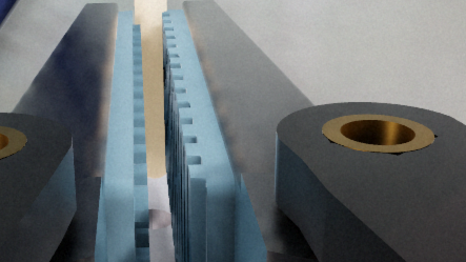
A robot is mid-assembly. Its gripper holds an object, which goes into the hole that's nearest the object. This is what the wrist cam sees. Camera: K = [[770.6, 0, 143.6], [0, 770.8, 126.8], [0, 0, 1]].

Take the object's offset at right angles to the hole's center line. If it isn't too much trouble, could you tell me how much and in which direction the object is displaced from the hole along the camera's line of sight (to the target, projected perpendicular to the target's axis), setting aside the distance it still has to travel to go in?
2.7 mm toward the camera
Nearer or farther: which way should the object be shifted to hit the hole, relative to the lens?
Farther
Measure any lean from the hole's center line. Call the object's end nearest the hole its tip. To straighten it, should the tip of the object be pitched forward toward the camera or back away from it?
The tip should be pitched back away from the camera.
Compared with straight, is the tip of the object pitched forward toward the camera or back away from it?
The tip is pitched forward toward the camera.
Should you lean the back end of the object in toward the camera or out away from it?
toward
